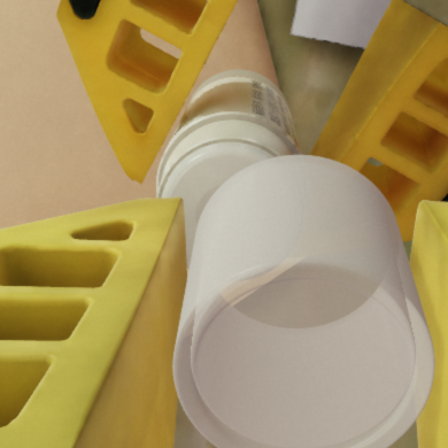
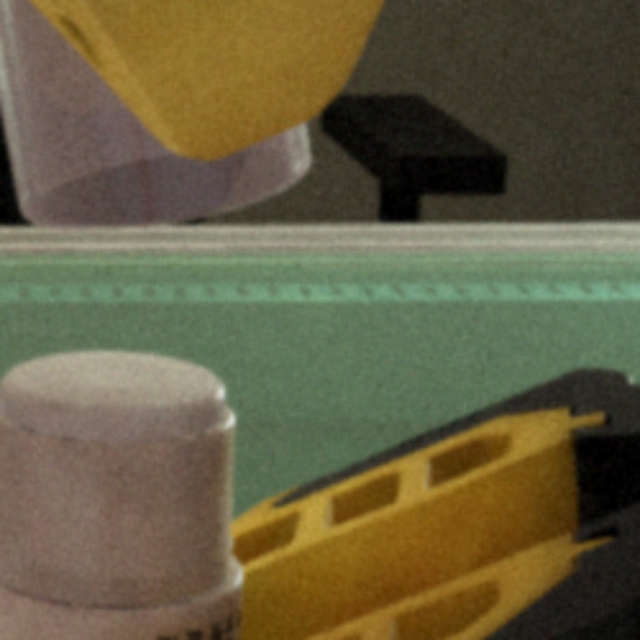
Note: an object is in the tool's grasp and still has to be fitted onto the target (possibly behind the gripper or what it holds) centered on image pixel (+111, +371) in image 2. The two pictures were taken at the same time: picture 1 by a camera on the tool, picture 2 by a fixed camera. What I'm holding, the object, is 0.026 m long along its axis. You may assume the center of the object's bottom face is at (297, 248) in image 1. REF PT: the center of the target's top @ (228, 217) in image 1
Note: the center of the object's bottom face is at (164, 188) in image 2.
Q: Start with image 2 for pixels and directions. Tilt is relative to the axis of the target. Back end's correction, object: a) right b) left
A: a
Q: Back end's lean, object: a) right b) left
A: b
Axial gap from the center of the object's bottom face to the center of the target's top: 19 mm
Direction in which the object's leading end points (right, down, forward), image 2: [0.19, 0.94, 0.28]
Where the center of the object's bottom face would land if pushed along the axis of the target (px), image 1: (293, 210)
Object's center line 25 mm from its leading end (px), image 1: (303, 367)
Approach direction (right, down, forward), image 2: [0.00, 0.97, 0.24]
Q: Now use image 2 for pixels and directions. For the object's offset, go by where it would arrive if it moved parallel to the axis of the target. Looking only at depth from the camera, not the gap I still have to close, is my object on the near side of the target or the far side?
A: It's on the near side.
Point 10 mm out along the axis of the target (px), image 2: (113, 264)
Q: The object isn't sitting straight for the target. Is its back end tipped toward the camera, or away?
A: Toward
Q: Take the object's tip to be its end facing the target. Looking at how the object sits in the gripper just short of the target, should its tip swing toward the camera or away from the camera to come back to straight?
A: Its tip should swing 4° toward the camera.
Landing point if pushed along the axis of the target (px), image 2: (159, 395)
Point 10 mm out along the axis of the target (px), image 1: (225, 237)
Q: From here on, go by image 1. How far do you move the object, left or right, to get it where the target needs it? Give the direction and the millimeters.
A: 9 mm left
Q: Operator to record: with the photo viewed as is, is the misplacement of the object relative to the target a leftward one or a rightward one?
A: Rightward
